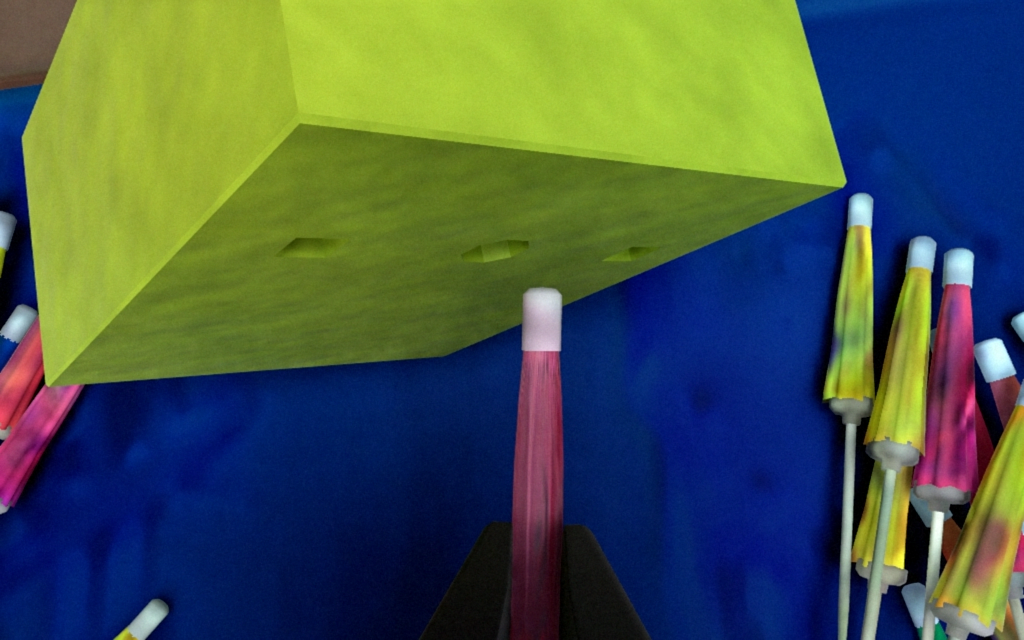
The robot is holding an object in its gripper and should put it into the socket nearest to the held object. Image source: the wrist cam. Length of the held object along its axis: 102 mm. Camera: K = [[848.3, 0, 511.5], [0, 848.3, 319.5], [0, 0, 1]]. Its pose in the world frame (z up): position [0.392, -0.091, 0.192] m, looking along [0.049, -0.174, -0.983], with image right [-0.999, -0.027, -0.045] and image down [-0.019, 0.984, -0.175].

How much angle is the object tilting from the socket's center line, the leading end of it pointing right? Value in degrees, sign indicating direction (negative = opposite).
13
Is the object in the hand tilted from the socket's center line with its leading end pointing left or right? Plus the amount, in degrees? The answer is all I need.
right, 13 degrees
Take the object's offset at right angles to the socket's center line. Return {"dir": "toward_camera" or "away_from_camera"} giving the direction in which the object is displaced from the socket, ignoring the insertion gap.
{"dir": "toward_camera"}
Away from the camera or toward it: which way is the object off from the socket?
toward
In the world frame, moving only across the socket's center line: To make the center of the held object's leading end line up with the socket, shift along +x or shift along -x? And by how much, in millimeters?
+x, 5.0 mm
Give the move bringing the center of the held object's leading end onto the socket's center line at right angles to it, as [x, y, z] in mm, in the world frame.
[5.0, 1.1, -2.2]
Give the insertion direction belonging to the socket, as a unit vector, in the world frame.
[0.22, -0.98, 0.00]
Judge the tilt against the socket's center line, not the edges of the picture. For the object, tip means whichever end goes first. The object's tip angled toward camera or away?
toward
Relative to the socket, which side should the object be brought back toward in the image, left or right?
Left
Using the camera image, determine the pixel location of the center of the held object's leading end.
(542, 287)
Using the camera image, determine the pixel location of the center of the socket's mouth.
(495, 251)
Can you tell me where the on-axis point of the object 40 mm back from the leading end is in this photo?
(535, 593)
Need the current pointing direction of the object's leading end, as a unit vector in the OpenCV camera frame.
[0.02, -1.00, 0.01]
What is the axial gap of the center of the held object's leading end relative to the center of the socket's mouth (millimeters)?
6.6 mm
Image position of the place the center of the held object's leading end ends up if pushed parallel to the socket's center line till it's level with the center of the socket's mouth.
(532, 239)
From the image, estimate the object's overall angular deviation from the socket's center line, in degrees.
16 degrees
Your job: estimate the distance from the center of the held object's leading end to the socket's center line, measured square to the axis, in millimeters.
5.6 mm
